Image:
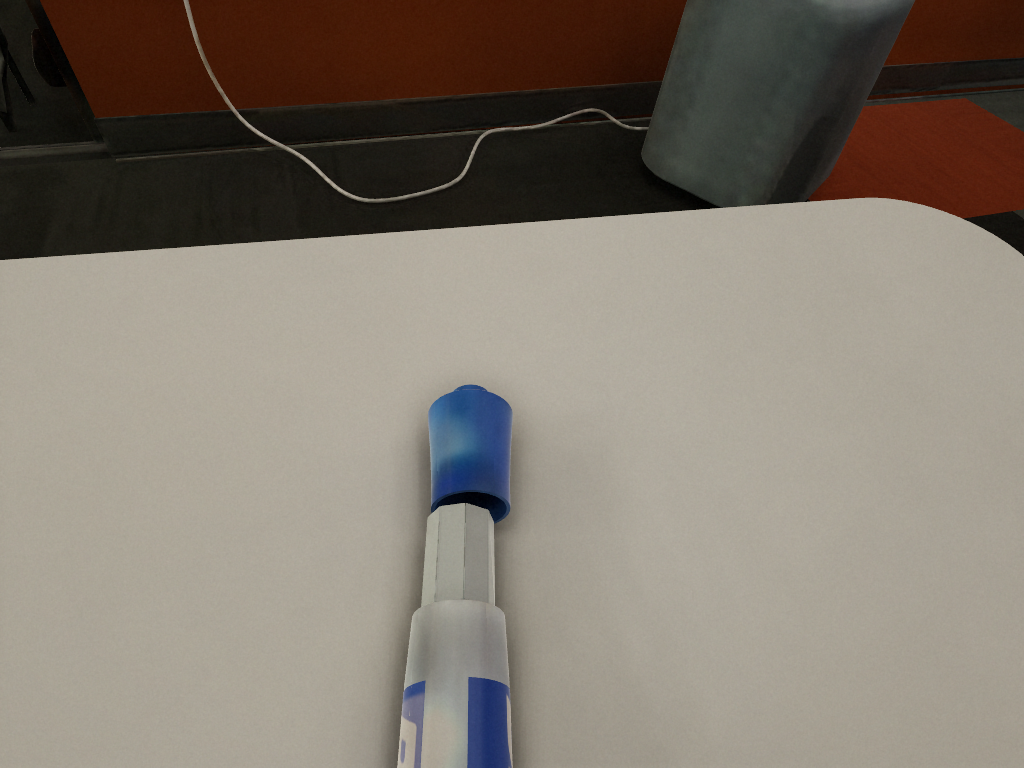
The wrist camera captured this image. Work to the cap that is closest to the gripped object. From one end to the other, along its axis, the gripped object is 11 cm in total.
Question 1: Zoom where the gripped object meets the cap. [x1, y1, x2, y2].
[260, 388, 640, 768]
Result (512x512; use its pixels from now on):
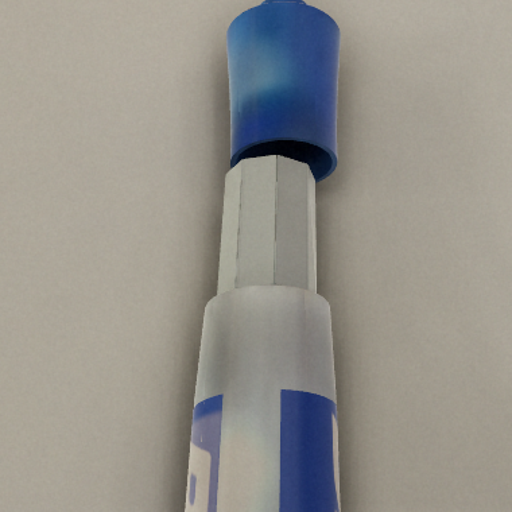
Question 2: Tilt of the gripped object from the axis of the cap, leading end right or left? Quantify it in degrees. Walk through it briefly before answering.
Leading end at (270, 177)
30 mm back along its center line: (265, 404)
If it were straight, that would be at (268, 406)
The difference has a component of 3.1 px left
At about 8.41 px/mm, that's 3.1 / 8.41 = 0.4 mm
Its rear end leans asin(0.4 / 30) = 1° that way, so its leading end points right
Final answer: right, 1°
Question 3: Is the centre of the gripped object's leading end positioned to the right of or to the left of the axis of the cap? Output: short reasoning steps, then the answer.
Leading end at (270, 177), cap at (284, 164)
Gap along the axis ≈ 2.3 mm
Pushed straight in, it lands at (270, 163)
Its miss has a component of 13.1 px left
Scale that way ≈ 6.83 px/mm
Offset = 13.1 / 6.83 = 1.9 mm
Final answer: left
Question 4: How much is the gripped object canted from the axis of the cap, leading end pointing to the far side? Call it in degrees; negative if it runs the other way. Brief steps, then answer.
Leading end at (270, 177)
30 mm back along its center line: (265, 404)
If it were straight, that would be at (268, 406)
The difference has a component of 2.3 px to the near side
At about 2.04 px/mm, that's 2.3 / 2.04 = 1.1 mm
Its rear end leans asin(1.1 / 30) = 2° that way, so its leading end points to the far side
Final answer: 2
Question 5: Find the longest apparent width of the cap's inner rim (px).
96 px
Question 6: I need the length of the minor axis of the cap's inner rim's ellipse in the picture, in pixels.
46 px
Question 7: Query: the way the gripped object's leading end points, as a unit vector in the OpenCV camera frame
[-0.04, -0.74, 0.67]
